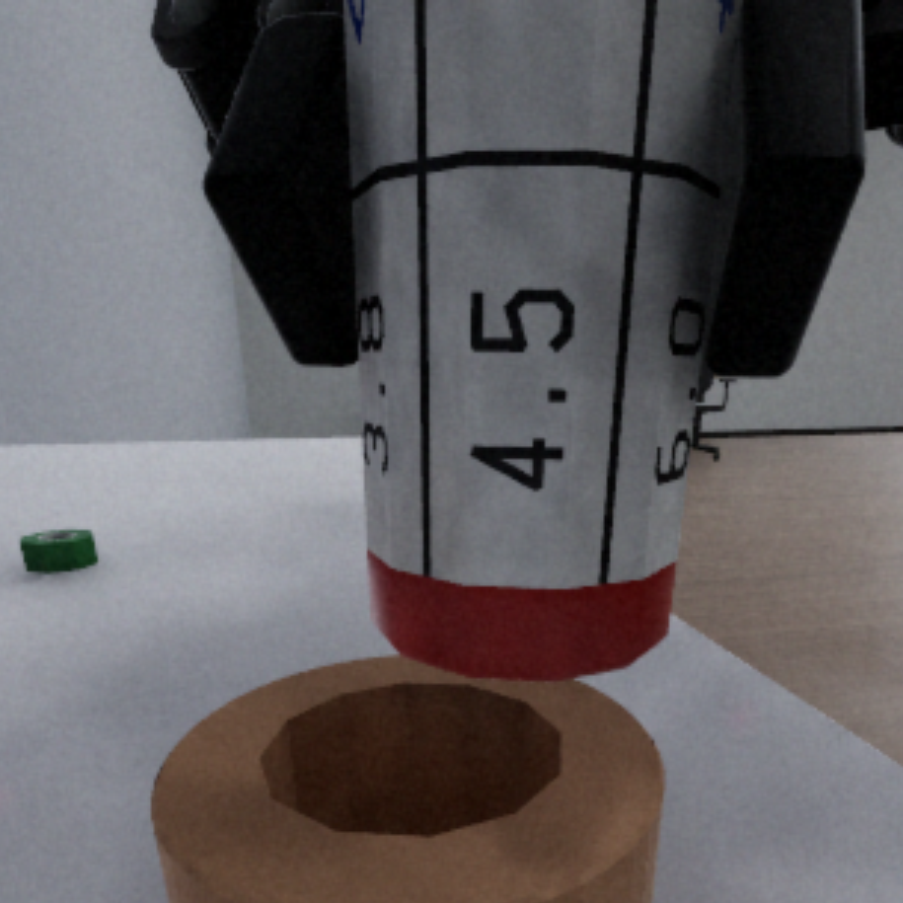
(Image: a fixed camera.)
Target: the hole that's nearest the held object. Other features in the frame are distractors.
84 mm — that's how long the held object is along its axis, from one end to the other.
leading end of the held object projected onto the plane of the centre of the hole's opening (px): (515, 746)

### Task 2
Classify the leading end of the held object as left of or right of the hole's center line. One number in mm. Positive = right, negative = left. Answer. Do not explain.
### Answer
11.5

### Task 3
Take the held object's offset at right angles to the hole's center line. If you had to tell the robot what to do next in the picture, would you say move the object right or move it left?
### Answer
I'd say move it left.
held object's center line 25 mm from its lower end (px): (527, 377)
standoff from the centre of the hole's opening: 14.5 mm
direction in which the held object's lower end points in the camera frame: [-0.02, 0.93, 0.36]

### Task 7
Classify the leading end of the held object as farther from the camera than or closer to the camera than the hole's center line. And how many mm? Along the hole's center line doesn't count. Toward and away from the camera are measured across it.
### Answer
0.7 mm closer
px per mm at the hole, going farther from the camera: 4.4
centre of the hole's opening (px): (414, 744)
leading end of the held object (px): (517, 627)
